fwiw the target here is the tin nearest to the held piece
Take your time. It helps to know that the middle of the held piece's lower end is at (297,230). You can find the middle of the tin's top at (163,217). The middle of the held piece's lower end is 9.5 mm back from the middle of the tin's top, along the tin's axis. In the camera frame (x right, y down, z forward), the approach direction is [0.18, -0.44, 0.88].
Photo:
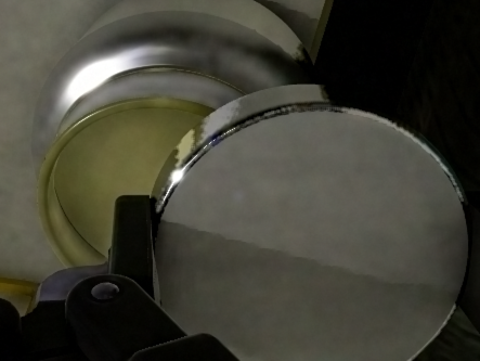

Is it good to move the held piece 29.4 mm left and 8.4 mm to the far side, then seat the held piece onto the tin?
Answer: No. Swing the held piece's rear end 8 degrees left and 11 degrees to the far side, pivoting on its leading end. Then make that move, and slide it straight on.

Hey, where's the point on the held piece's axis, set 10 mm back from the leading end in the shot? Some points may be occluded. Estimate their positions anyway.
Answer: (306,251)

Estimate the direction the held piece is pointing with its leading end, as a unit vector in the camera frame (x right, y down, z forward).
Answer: [0.02, -0.27, 0.96]

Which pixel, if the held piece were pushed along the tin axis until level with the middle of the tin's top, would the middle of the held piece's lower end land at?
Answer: (296,204)
